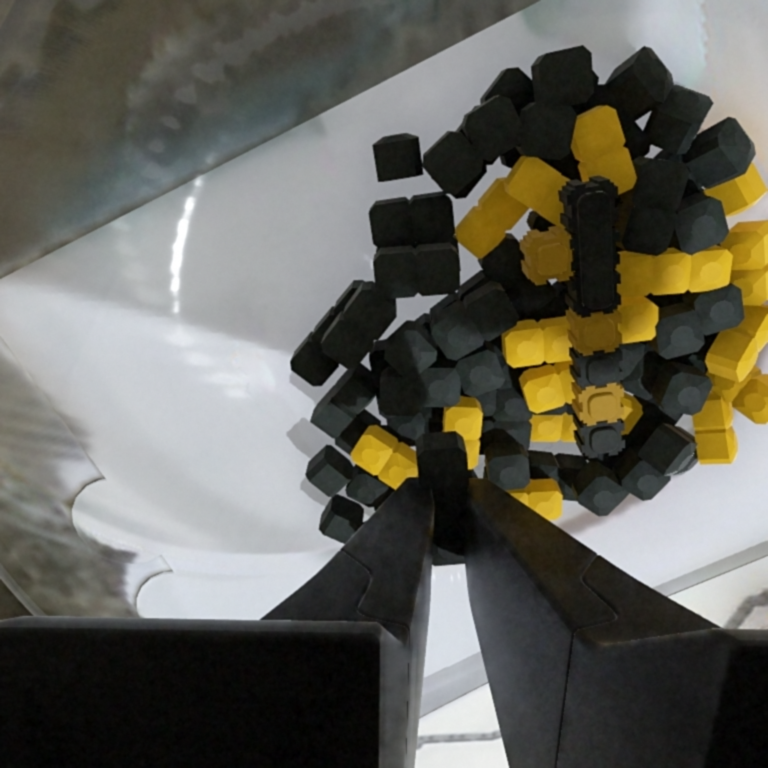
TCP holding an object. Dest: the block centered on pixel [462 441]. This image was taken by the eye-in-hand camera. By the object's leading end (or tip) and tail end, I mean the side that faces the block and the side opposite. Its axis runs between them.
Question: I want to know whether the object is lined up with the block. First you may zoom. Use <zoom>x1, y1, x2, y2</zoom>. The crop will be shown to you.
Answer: <zoom>350, 380, 600, 630</zoom>
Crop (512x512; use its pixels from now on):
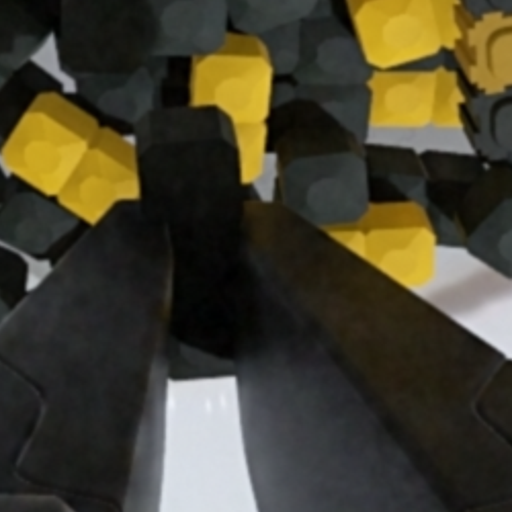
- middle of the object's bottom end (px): (191,224)
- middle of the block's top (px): (230,125)
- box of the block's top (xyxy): [190, 59, 272, 188]
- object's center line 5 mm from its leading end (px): (195,255)
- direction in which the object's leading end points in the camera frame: [0.02, -0.35, 0.94]
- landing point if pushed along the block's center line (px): (181,131)
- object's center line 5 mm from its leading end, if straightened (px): (195,257)
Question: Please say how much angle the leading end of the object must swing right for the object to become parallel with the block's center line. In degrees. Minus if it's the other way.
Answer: +1
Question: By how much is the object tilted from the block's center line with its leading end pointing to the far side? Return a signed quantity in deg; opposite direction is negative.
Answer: +3
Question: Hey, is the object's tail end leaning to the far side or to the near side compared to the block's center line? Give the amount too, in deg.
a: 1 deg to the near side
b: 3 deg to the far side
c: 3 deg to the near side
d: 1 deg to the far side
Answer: c
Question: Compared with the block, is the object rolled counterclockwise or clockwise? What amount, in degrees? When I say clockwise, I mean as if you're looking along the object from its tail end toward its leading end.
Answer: counterclockwise, 8 deg
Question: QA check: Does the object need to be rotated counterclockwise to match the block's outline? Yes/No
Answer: No
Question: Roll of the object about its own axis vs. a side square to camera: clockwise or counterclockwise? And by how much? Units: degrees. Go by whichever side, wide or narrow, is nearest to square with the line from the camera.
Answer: clockwise, 3 deg
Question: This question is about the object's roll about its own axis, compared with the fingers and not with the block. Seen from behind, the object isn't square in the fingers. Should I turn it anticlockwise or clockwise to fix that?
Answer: clockwise
